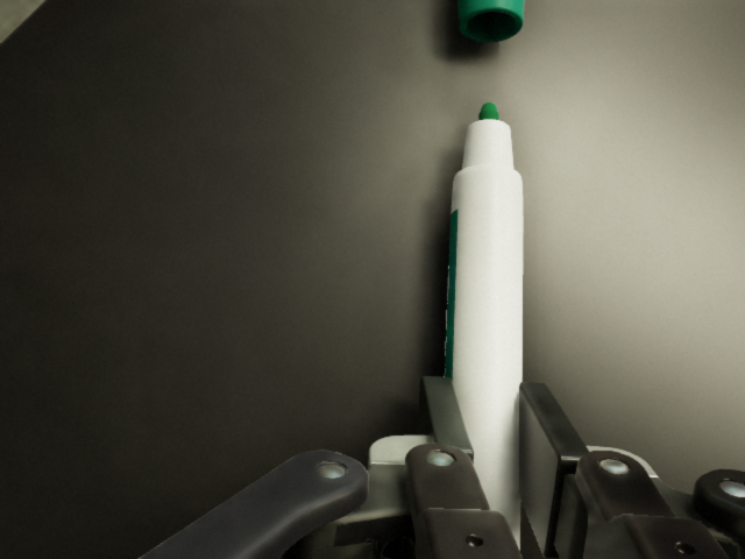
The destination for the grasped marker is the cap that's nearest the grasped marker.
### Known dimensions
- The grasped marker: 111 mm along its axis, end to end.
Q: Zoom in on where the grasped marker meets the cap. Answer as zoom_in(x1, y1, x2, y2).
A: zoom_in(320, 0, 650, 330)
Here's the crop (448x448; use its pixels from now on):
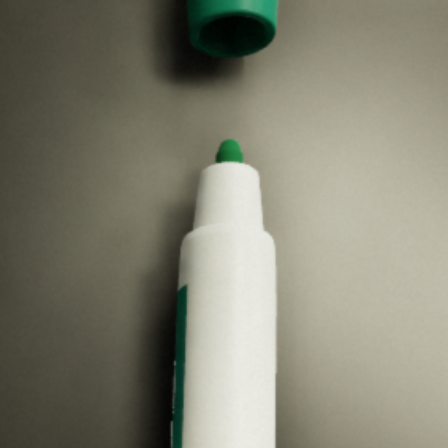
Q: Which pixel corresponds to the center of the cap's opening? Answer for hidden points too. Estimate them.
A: (232, 36)
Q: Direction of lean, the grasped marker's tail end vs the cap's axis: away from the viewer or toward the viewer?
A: toward
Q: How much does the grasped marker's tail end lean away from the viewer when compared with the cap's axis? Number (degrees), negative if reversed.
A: -2
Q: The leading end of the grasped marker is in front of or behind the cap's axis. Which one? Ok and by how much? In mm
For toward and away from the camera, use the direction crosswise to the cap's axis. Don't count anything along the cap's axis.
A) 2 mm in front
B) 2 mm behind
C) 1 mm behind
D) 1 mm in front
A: B
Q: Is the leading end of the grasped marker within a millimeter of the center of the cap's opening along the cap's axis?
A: no
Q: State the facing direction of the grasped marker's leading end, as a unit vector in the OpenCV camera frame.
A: [0.06, -0.96, 0.27]
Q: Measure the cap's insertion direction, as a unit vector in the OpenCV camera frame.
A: [0.07, -0.97, 0.24]
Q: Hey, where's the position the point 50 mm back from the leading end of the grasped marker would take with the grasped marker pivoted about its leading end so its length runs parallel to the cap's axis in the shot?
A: (222, 395)
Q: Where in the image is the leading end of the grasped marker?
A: (229, 142)
